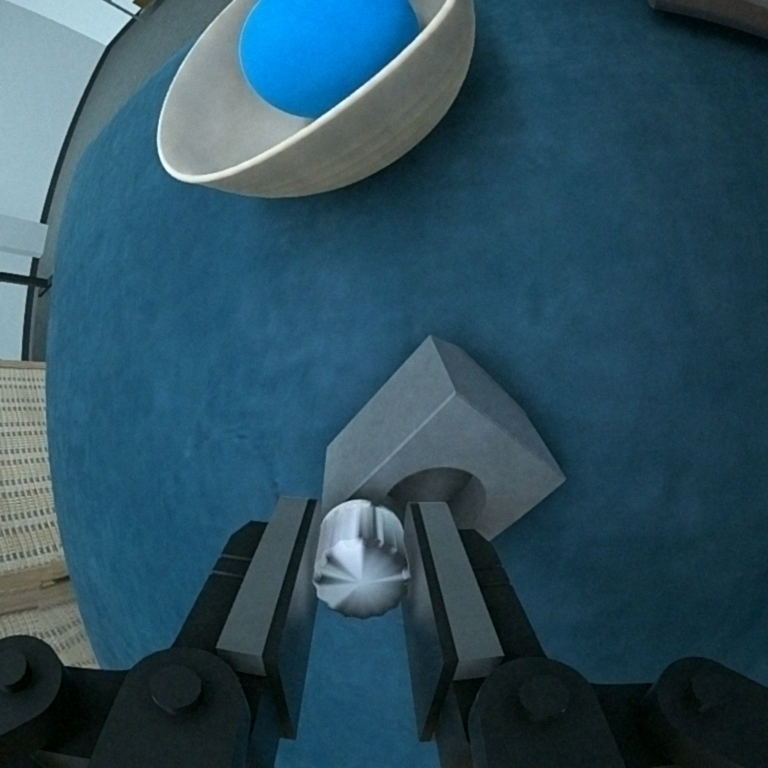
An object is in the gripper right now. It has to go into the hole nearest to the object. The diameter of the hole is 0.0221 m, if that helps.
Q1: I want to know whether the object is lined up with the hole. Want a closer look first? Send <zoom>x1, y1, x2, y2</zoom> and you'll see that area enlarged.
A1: <zoom>180, 310, 610, 740</zoom>
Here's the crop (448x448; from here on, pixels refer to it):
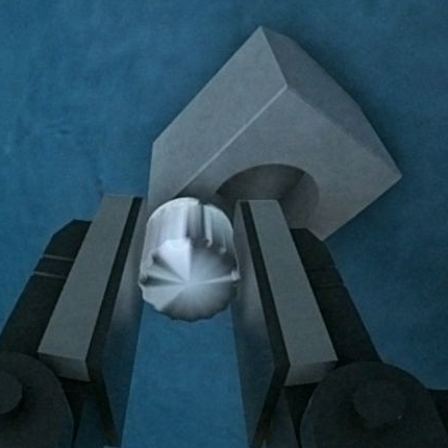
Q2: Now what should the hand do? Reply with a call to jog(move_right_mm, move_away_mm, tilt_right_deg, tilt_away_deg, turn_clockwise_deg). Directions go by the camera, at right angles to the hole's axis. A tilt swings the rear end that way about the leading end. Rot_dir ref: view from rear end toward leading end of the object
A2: jog(15.6, -1.0, -3, 28, 0)
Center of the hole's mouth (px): (265, 205)
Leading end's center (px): (188, 239)
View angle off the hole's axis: 48°
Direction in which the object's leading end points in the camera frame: [-0.06, 0.00, 1.00]
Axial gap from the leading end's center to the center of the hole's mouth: 6 mm
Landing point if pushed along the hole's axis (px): (188, 217)
